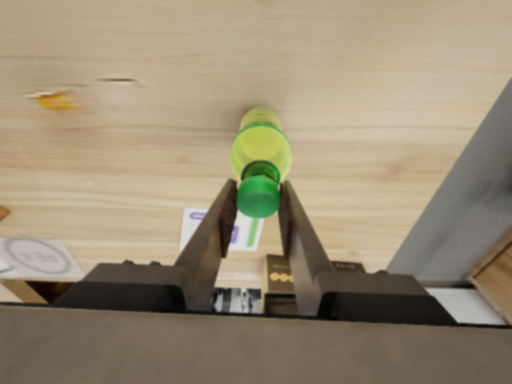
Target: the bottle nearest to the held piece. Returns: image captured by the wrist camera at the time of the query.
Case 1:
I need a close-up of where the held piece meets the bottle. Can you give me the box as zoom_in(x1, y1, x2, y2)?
zoom_in(210, 130, 310, 230)
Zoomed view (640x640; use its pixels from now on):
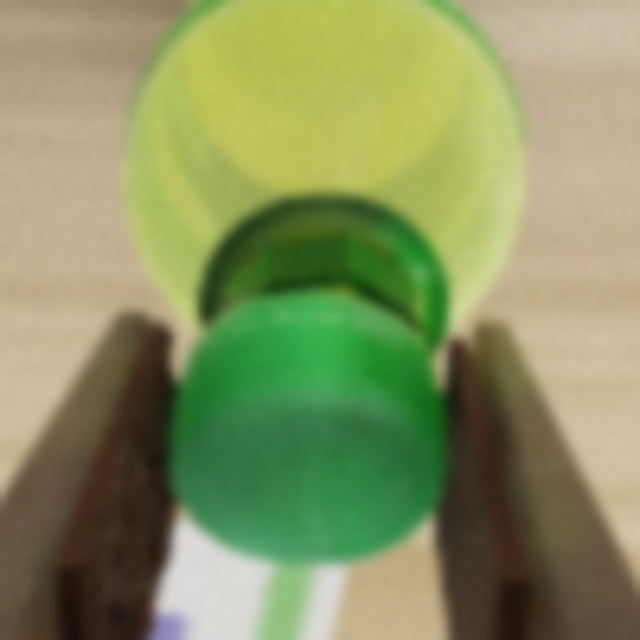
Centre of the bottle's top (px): (323, 365)
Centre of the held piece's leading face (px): (309, 388)
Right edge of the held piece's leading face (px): (437, 390)
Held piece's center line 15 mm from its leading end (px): (306, 489)
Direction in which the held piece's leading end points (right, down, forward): [0.03, -0.71, 0.70]
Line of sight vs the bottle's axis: 30°
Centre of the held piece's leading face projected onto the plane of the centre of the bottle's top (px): (309, 364)
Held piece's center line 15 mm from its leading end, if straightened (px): (308, 464)
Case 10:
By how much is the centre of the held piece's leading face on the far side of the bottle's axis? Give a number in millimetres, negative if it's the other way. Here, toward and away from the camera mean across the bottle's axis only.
-0.2
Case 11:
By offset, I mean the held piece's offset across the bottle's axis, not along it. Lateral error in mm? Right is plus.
-1.6 mm
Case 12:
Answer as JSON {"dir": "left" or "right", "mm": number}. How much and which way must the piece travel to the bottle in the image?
{"dir": "right", "mm": 1.6}
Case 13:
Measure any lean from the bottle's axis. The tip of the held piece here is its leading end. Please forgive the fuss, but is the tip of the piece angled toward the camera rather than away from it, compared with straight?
Yes
